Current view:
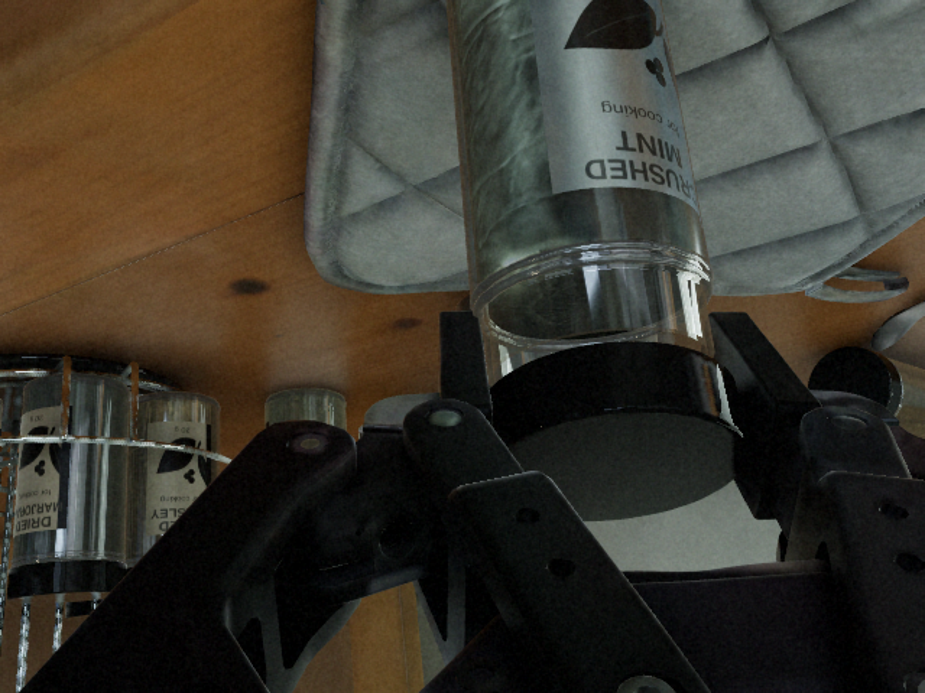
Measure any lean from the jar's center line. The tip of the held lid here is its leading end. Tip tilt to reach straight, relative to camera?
13° toward the camera.
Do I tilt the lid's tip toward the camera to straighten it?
Yes.
